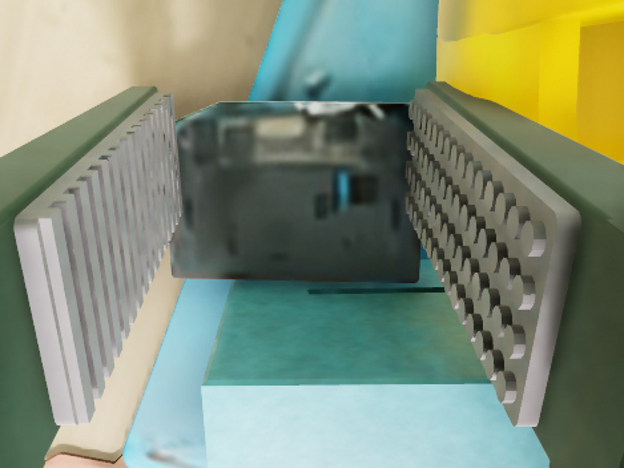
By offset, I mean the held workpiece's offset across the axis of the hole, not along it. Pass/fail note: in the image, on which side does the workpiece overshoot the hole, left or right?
Left
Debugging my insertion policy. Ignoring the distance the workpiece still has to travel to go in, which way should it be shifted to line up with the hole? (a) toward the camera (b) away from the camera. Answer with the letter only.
a
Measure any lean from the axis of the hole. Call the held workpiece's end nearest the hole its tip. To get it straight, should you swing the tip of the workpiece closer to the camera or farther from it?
farther
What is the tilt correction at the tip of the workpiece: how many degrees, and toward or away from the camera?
6° away from the camera
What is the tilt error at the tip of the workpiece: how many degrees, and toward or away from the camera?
6° toward the camera
